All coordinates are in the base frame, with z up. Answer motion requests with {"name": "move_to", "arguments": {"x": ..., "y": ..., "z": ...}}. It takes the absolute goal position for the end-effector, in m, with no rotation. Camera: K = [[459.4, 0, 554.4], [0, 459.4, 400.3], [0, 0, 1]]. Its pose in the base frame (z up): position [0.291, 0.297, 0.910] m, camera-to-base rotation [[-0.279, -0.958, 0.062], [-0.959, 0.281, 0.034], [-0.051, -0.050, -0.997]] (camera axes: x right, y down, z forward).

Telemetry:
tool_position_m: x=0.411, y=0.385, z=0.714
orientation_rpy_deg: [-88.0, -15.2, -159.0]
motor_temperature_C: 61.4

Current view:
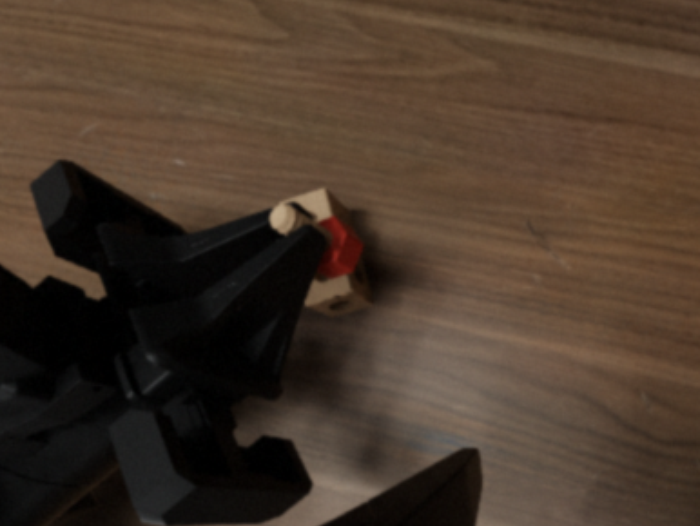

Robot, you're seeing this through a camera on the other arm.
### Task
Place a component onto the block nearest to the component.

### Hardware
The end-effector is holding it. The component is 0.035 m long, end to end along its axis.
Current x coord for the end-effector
0.411
